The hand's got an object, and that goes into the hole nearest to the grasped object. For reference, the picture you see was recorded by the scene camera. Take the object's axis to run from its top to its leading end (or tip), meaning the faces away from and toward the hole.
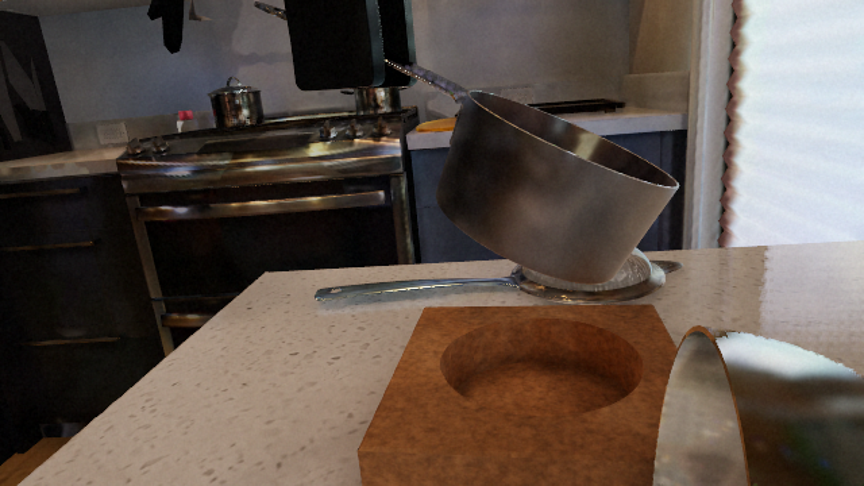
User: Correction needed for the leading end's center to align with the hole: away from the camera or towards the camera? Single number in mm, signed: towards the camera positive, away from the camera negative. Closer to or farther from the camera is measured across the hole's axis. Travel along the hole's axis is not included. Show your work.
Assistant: Leading end at x=523, y=231, hole at x=537, y=358
Gap along the axis ≈ 39.2 mm
Pushed straight in, it lands at x=529, y=363
Its miss has a component of 5.2 px towards the camera
Scale that way ≈ 1.71 px/mm
Offset = 5.2 / 1.71 = 3.0 mm
=> -3.0
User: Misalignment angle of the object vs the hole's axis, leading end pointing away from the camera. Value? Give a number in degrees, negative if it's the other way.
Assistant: 4
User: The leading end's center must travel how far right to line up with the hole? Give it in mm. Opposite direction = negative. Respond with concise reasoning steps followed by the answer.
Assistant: Leading end at x=523, y=231, hole at x=537, y=358
Gap along the axis ≈ 39.2 mm
Pushed straight in, it lands at x=529, y=363
Its miss has a component of 8.8 px left
Scale that way ≈ 3.54 px/mm
Offset = 8.8 / 3.54 = 2.5 mm
=> 2.5
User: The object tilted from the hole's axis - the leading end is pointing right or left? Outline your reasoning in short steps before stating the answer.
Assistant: Leading end at x=523, y=231
20 mm back along its center line: x=557, y=162
If it were straight, that would be at x=520, y=155
The difference has a component of 36.8 px right
At about 4.03 px/mm, that's 36.8 / 4.03 = 9.1 mm
Its top leans asin(9.1 / 20) = 27° that way, so its leading end points left
=> Left
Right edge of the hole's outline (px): x=641, y=358
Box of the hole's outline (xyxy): [440, 317, 643, 416]
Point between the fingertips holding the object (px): x=362, y=86
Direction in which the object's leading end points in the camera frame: [-0.36, 0.85, 0.38]
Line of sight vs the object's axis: 73°
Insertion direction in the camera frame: [0.09, 0.96, 0.27]
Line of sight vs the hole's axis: 62°
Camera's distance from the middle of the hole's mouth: 16.3 cm
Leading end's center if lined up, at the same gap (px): x=532, y=228
